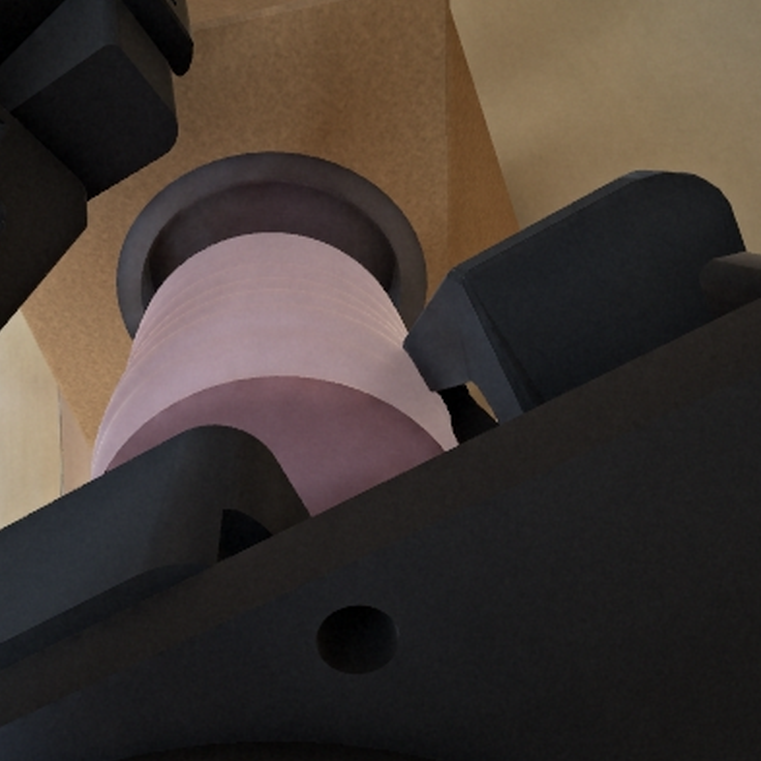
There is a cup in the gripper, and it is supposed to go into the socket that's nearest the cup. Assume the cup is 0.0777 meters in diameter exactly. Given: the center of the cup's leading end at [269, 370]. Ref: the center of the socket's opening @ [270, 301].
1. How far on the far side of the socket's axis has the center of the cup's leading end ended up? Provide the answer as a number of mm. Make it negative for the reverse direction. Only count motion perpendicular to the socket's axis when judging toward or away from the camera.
8.4

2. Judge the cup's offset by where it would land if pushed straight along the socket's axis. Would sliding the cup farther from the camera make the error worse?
Yes

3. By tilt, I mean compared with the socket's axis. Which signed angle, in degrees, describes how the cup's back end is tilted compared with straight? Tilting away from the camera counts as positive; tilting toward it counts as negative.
-22°
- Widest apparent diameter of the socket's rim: 261 px
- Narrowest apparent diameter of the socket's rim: 218 px
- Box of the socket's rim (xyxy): [141, 178, 401, 397]
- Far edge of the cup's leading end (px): [266, 490]
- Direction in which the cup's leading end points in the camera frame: [0.04, -0.36, 0.93]
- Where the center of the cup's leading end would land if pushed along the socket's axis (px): [270, 324]
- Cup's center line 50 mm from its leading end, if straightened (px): [266, 506]
